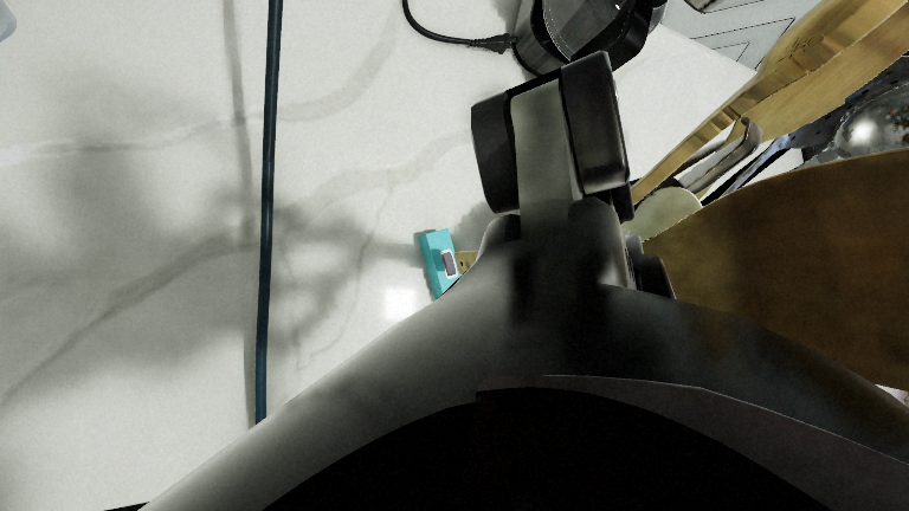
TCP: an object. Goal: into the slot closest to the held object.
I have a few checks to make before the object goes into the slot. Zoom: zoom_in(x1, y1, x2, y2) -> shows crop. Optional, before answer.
zoom_in(390, 220, 510, 340)
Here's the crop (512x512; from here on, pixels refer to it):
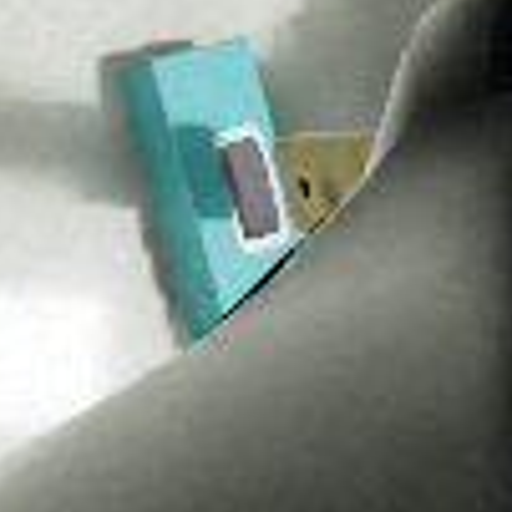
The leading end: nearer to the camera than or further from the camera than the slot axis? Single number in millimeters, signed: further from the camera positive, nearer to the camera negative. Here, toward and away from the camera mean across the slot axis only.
-2
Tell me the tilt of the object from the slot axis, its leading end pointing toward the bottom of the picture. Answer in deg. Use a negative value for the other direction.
-3
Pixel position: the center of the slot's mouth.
(251, 188)
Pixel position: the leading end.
(294, 182)
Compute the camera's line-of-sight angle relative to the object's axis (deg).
25
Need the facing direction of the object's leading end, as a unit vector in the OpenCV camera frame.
[-0.40, 0.01, 0.92]
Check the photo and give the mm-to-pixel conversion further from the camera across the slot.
3.7
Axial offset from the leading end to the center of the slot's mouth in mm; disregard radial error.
Can't tell exactly at this size: roughly 0 to 34 mm. A closer look would settle it.
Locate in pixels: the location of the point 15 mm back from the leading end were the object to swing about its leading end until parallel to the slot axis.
(322, 178)
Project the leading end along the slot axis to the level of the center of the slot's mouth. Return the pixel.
(245, 187)
